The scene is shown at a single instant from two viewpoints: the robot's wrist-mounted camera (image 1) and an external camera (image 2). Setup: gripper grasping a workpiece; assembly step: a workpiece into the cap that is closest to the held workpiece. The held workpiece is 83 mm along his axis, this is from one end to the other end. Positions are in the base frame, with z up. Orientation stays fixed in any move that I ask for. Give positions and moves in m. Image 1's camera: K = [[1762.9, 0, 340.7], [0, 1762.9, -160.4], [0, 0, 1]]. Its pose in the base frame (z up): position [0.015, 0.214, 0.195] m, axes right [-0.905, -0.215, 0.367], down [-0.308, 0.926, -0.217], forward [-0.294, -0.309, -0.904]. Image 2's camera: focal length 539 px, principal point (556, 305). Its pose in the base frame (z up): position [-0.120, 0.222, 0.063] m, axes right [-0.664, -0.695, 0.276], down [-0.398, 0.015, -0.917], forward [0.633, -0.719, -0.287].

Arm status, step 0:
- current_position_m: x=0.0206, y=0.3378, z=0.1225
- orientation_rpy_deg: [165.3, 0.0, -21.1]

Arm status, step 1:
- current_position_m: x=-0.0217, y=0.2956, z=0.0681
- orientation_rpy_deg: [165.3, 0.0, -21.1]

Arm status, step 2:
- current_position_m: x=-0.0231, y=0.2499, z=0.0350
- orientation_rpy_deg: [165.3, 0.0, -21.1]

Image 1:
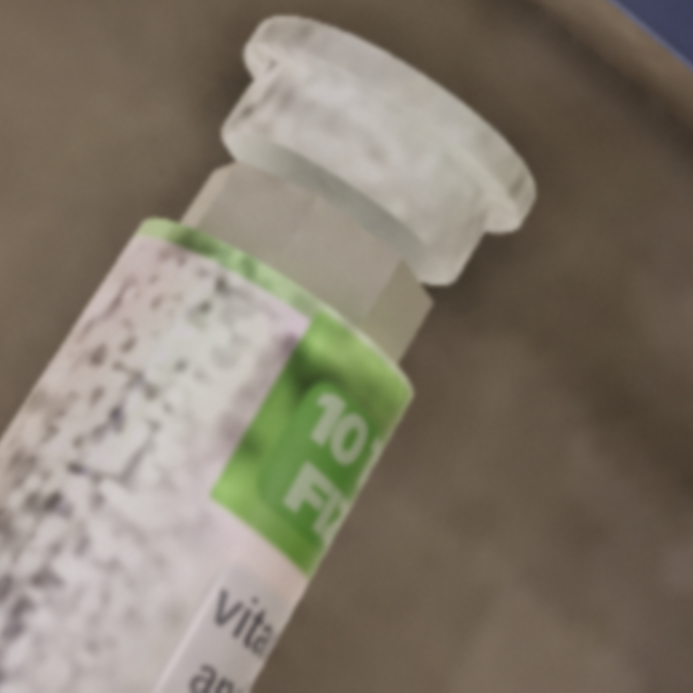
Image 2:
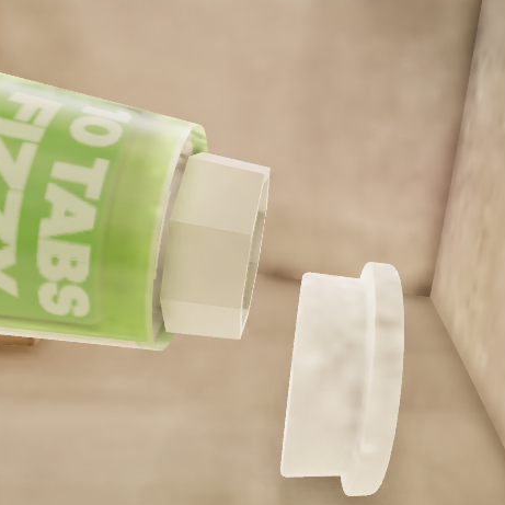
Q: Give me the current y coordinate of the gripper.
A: 0.2499 m

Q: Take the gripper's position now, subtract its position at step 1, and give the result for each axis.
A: x=-0.0014, y=-0.0457, z=-0.0331
